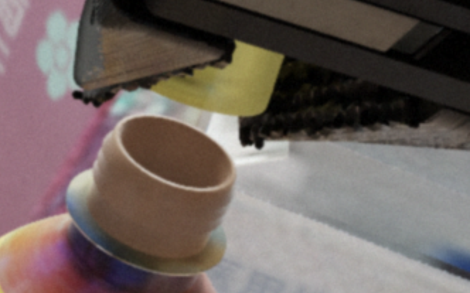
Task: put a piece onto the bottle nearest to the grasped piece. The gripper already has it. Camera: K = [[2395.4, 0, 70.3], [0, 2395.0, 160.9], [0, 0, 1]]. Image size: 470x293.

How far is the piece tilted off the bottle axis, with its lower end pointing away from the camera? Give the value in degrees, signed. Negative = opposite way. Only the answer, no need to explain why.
-12
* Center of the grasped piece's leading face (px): [185, 79]
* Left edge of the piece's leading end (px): [105, 49]
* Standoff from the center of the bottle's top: 24 mm
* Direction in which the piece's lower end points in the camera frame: [-0.32, 0.89, 0.32]
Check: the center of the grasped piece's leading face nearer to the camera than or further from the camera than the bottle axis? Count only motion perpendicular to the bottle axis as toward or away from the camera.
Nearer
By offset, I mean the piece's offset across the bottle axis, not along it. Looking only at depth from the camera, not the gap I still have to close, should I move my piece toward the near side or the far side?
Toward the far side.
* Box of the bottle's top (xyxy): [113, 113, 237, 192]
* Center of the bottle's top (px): [175, 152]
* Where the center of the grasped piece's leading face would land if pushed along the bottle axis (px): [139, 186]
